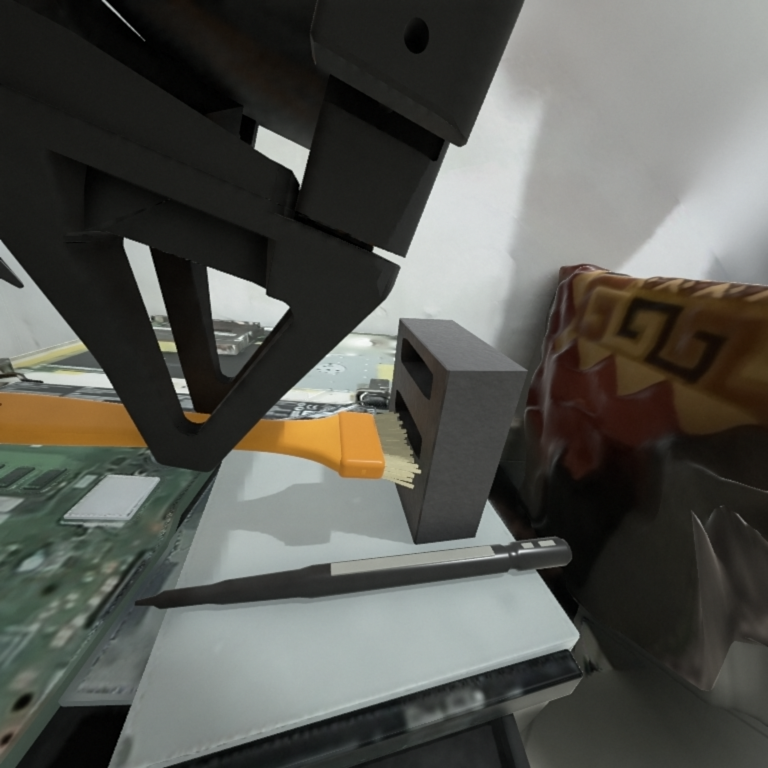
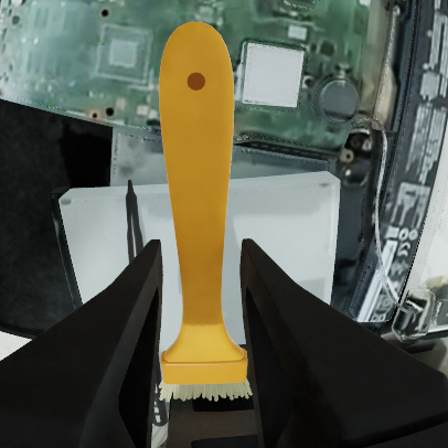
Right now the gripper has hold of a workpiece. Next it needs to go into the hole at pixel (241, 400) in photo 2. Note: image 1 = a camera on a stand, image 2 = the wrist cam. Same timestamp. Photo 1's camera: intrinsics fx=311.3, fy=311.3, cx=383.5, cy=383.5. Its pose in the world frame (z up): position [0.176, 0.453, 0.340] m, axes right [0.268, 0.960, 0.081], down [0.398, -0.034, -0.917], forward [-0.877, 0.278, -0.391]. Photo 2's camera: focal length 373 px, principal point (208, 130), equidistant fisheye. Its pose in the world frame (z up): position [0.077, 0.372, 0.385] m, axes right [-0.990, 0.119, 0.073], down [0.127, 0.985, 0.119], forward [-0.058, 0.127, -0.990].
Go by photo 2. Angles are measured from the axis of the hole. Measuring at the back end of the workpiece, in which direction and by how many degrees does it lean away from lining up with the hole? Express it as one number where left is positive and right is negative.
-2°
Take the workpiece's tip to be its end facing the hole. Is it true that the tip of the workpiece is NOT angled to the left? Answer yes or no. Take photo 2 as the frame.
no
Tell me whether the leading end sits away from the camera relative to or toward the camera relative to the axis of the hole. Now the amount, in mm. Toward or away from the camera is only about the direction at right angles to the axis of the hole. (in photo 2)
Away, 1.5 mm
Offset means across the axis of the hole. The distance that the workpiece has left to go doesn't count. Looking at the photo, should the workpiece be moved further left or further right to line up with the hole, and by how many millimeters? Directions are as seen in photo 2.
Further right, 14.3 mm
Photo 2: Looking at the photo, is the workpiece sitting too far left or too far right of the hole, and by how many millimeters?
Too far left, 14.3 mm
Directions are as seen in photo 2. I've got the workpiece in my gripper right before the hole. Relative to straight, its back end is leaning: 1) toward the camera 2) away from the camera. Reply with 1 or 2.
1
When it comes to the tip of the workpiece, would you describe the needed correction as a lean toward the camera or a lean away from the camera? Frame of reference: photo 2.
Toward
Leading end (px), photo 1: (406, 445)
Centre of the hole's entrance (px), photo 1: (406, 420)
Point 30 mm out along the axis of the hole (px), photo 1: (333, 422)
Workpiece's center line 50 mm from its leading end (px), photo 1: (266, 434)
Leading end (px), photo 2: (205, 394)
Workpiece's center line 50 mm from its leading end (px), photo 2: (202, 308)
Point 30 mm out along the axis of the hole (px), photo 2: (240, 349)
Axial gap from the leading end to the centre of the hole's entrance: 3.5 mm
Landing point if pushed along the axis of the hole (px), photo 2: (206, 399)
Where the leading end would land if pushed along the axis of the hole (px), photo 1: (415, 445)
